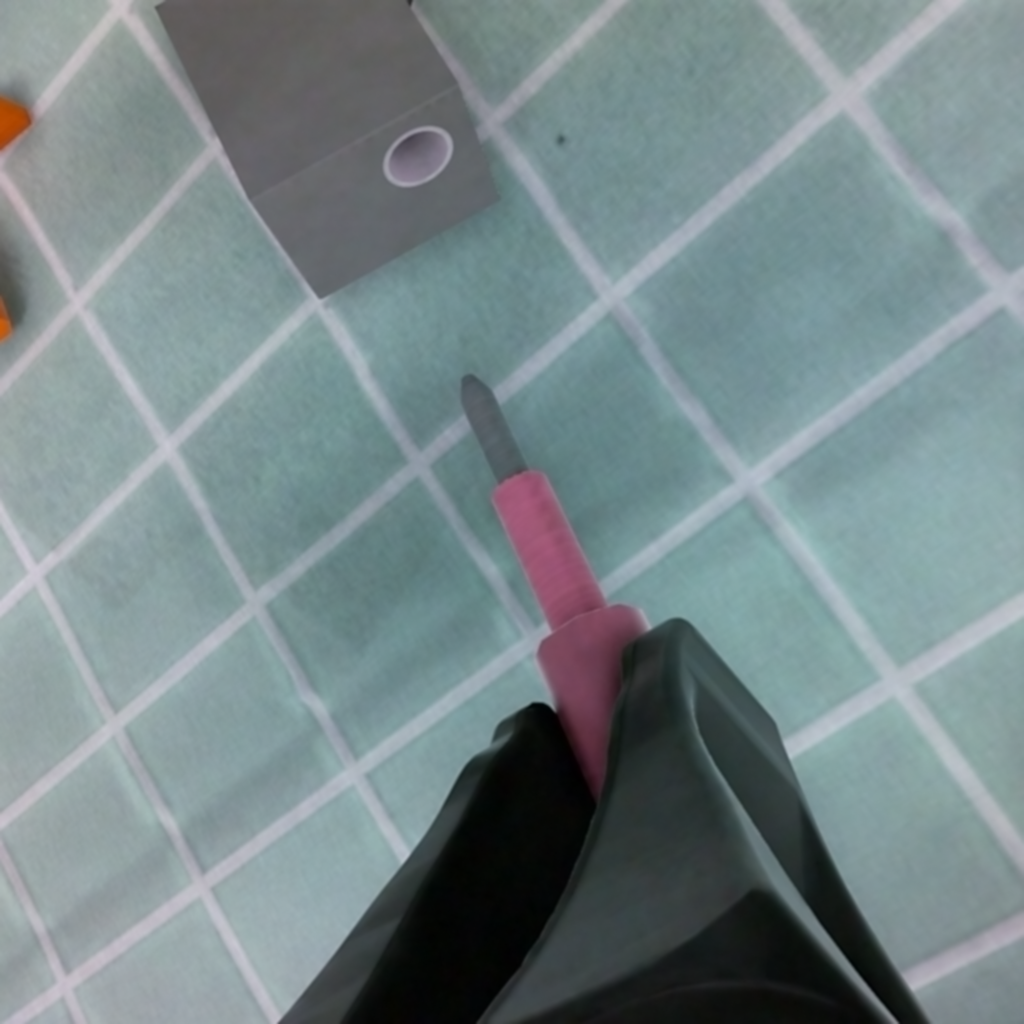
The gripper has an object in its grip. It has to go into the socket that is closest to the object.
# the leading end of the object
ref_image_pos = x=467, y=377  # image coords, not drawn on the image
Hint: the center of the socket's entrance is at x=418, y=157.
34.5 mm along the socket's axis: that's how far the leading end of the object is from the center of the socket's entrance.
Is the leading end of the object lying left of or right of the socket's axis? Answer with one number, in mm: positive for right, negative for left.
-9.7
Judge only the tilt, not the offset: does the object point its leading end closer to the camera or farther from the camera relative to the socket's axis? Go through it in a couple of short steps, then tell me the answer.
Leading end at x=467, y=377
30 mm back along its center line: x=549, y=553
If it were straight, that would be at x=562, y=549
The difference has a component of 2.6 px closer to the camera
At about 2.79 px/mm, that's 2.6 / 2.79 = 0.9 mm
Its rear end leans asin(0.9 / 30) = 2° that way, so its leading end points farther from the camera
Final answer: Farther
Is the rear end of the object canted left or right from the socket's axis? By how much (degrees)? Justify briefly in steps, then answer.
Leading end at x=467, y=377
30 mm back along its center line: x=549, y=553
If it were straight, that would be at x=562, y=549
The difference has a component of 12.7 px left
At about 7.63 px/mm, that's 12.7 / 7.63 = 1.7 mm
Its rear end leans asin(1.7 / 30) = 3° that way, so its leading end points right
Final answer: Left, 3 degrees
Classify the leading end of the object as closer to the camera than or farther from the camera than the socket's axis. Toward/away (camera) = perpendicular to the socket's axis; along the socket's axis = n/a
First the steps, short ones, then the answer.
Leading end at x=467, y=377, socket at x=418, y=157
Gap along the axis ≈ 34.5 mm
Pushed straight in, it lands at x=374, y=208
Its miss has a component of 21.7 px farther from the camera
Scale that way ≈ 4.5 px/mm
Offset = 21.7 / 4.5 = 4.8 mm
Final answer: Farther
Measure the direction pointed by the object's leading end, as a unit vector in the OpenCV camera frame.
[-0.38, -0.82, 0.43]
